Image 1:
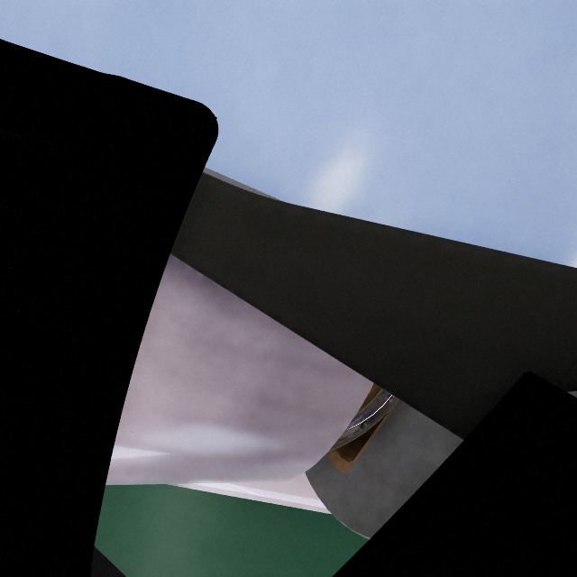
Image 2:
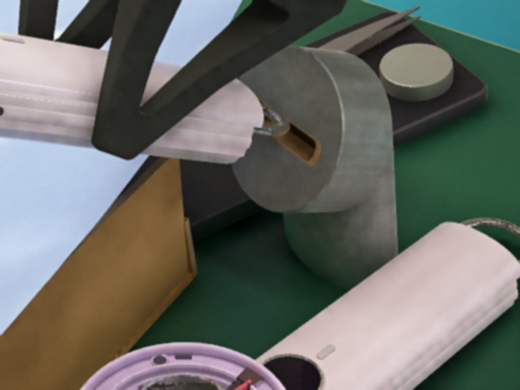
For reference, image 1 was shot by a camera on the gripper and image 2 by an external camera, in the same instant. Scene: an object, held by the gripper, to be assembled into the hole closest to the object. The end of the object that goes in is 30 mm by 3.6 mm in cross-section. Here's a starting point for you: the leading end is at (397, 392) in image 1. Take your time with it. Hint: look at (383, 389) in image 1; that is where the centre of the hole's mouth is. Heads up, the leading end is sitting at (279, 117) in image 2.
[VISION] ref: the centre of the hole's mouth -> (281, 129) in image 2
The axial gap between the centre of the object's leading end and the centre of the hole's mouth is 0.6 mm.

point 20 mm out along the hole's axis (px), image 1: (306, 379)
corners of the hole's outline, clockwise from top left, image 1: (419, 307), (445, 332), (348, 467), (329, 439)
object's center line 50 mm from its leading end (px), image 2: (162, 99)
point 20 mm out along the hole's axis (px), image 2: (237, 127)
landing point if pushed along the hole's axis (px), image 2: (281, 117)
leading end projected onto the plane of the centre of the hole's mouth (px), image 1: (399, 393)
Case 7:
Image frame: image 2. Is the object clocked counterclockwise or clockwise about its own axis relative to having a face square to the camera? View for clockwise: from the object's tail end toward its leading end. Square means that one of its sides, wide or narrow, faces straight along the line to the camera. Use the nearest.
clockwise
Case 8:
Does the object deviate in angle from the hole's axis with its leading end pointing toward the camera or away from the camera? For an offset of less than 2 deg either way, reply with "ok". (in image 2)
ok
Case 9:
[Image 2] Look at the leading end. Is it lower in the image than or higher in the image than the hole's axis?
higher
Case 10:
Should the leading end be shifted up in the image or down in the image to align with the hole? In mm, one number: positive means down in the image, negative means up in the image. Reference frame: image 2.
4.0
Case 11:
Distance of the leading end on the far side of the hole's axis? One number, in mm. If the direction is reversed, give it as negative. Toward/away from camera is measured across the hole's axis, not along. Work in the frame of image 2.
0.5
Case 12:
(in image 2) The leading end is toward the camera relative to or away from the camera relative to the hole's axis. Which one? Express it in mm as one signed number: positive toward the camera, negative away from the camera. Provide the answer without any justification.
-0.5
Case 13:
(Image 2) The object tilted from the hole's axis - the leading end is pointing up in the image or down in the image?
down
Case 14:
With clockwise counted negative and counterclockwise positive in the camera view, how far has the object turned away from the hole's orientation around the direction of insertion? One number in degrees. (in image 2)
+2°
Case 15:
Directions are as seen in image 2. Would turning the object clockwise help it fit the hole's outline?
Yes.
